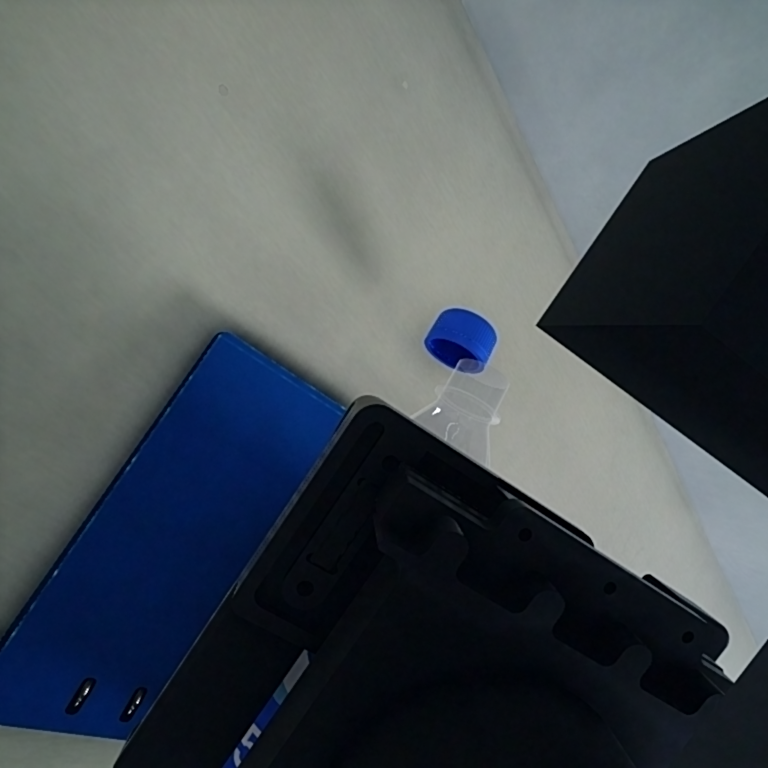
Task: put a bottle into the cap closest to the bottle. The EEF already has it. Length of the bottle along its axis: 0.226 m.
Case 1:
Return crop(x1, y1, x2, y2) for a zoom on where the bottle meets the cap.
crop(390, 230, 610, 450)
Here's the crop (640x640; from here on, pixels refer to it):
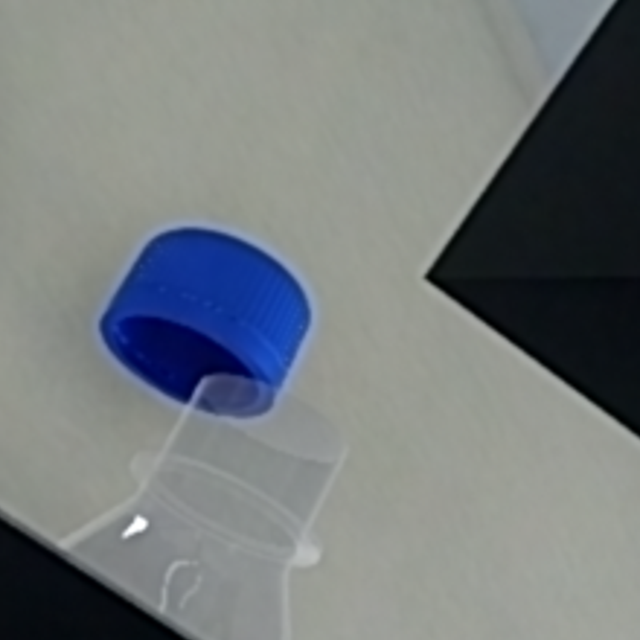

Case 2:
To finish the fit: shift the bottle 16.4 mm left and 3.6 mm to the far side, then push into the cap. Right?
No. Swing the bottle's tail end 3.3 degrees to the near side, pivoting on its leading end. Then make that move, and guide it straight in.
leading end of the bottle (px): [272, 418]
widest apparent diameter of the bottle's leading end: 162 px
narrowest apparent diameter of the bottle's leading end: 56 px
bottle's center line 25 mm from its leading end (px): [199, 554]
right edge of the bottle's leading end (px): [345, 456]
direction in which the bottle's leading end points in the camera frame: [0.50, -0.84, 0.21]
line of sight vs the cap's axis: 66.0 degrees
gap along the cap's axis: 3.4 mm
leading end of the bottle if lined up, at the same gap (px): [176, 380]
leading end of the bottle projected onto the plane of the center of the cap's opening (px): [281, 401]
